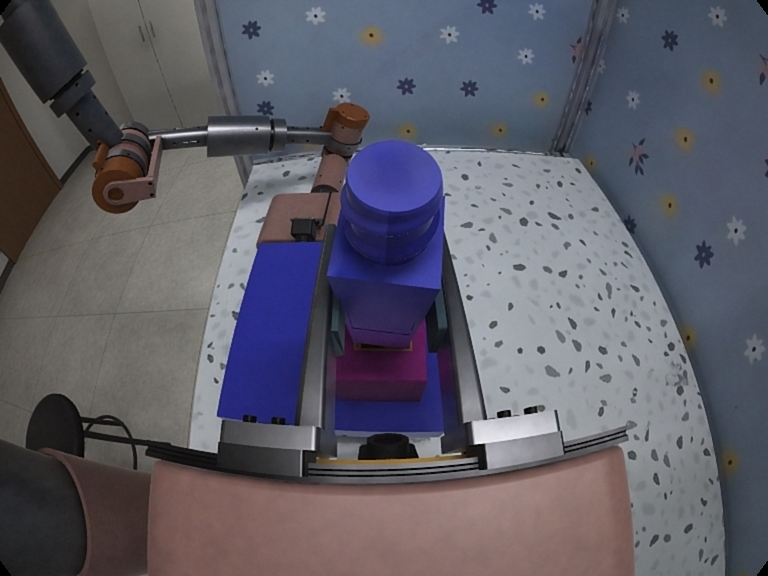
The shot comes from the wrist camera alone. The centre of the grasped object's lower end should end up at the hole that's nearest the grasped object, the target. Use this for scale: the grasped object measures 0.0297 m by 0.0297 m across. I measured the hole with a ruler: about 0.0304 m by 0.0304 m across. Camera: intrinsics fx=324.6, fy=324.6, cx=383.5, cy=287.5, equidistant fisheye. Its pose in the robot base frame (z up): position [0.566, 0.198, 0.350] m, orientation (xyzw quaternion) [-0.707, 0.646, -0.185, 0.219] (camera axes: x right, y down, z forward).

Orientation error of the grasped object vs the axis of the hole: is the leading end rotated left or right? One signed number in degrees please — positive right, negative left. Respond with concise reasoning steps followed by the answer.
Leading end at x=383, y=319
50 mm back along its center line: x=385, y=291
If it were straight, that would be at x=380, y=265
The difference has a component of 3.6 px right
At about 2.35 px/mm, that's 3.6 / 2.35 = 1.5 mm
Its tail end leans asin(1.5 / 50) = 2° that way, so its leading end points left
So: -2

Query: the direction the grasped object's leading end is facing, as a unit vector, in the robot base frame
[0.23, 0.06, -0.97]

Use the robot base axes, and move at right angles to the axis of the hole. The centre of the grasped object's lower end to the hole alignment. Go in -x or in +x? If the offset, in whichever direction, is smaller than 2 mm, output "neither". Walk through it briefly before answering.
Move right ≈ 0.0 mm, along [0.14, -0.99, 0.00]
Move away from the camera ≈ 0.2 mm, along [0.99, 0.14, 0.00]
x: 0.0 × 0.14 + 0.2 × 0.99 = 0.2 mm
So: neither

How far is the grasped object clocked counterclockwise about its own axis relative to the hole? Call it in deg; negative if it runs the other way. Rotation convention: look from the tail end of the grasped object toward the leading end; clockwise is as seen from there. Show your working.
Across its leading end, its midline runs from x=357, y=316 to x=409, y=322
Matched to the hole, that would run from x=356, y=319 to x=409, y=320
So it's rolled about 6° clockwise
So: -6

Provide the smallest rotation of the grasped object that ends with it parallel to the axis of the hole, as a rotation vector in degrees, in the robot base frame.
[-4, 14, 0]

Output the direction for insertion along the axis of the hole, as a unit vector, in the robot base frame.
[0.00, 0.00, -1.00]

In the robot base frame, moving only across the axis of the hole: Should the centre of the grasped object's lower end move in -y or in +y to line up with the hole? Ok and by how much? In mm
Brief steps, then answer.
Move right ≈ 0.0 mm, along [0.14, -0.99, 0.00]
Move away from the camera ≈ 0.2 mm, along [0.99, 0.14, 0.00]
y: 0.0 × -0.99 + 0.2 × 0.14 = 0.0 mm
So: 0.0 mm

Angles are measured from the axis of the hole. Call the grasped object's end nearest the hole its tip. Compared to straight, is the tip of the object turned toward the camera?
No

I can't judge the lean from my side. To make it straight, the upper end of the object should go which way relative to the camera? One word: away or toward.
away

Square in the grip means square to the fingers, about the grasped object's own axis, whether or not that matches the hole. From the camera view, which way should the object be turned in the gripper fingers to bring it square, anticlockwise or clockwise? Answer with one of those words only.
anticlockwise

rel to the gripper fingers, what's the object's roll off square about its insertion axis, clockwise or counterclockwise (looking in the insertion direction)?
clockwise

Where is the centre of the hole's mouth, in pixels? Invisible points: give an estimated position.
x=383, y=324

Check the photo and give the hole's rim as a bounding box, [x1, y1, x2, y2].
[355, 301, 409, 348]

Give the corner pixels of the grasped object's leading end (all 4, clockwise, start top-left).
x=360, y=291, x=411, y=298, x=406, y=348, x=353, y=342

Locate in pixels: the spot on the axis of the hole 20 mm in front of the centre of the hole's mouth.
x=382, y=307

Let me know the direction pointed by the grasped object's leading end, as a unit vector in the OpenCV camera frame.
[-0.02, 0.33, 0.94]

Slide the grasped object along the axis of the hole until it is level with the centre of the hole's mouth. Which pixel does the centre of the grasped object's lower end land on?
x=383, y=324
